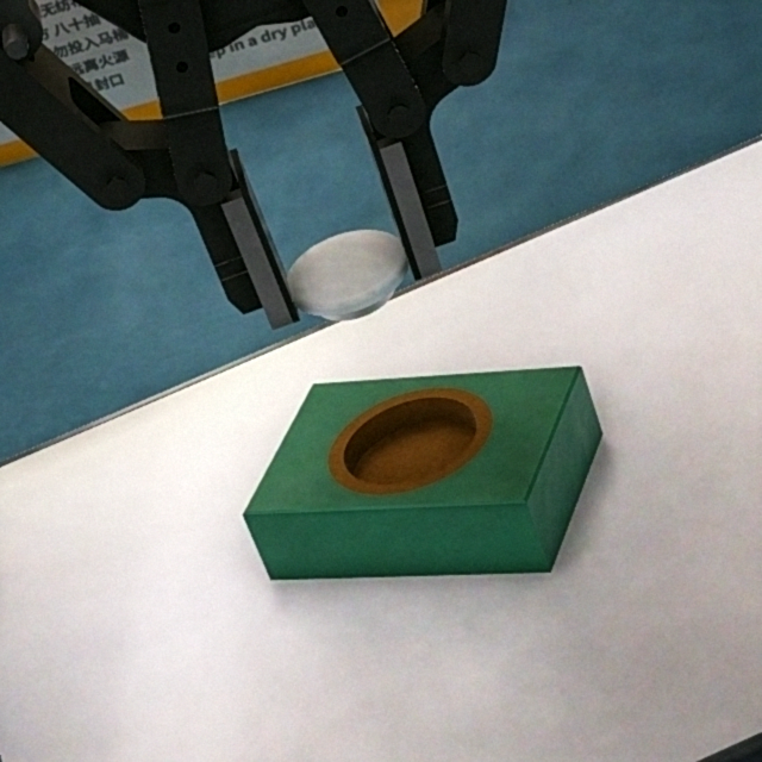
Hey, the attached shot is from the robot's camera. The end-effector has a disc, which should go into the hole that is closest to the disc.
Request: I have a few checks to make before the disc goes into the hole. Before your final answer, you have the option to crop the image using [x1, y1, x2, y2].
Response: [240, 60, 660, 480]
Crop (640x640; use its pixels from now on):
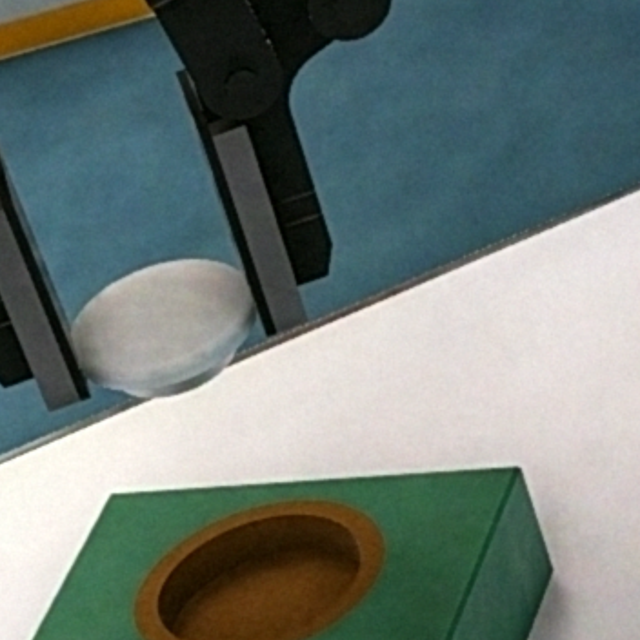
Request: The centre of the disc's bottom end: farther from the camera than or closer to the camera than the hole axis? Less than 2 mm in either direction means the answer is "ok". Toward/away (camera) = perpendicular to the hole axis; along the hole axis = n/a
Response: Farther
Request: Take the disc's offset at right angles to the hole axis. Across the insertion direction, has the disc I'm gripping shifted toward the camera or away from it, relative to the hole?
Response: It has shifted away from the camera.
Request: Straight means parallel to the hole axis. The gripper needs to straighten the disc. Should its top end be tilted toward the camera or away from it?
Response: away
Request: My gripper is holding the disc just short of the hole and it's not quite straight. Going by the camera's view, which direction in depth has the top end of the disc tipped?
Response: Toward the camera
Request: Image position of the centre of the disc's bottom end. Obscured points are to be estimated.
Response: (175, 358)
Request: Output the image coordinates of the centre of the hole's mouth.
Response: (258, 579)
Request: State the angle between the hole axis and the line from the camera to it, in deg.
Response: 57
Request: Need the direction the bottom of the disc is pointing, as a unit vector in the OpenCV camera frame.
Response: [0.28, 0.77, 0.58]
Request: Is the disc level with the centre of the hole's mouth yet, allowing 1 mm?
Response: No
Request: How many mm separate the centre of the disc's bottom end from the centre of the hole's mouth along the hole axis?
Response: 33.4 mm
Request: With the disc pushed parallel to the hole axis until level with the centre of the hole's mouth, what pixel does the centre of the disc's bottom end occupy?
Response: (240, 532)
